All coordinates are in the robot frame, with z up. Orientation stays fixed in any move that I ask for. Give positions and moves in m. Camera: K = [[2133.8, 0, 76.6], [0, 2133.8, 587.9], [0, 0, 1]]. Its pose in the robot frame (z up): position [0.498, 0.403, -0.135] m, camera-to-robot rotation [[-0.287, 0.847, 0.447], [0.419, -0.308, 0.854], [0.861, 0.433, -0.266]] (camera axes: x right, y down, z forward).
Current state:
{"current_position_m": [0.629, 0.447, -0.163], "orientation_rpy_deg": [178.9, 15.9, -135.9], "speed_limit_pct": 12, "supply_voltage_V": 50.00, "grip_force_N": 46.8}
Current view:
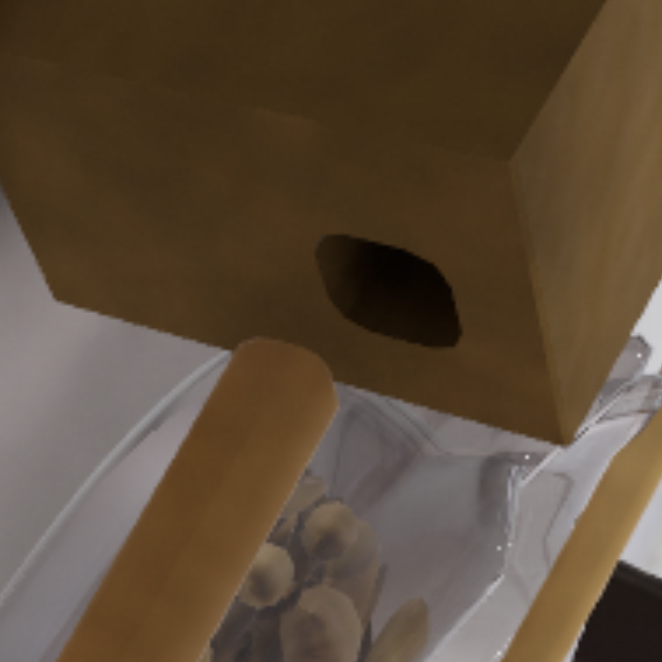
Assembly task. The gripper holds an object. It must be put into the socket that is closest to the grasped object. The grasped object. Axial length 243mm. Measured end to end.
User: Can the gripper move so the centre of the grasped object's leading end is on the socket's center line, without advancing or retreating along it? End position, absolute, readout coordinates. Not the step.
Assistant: [0.628, 0.446, -0.160]
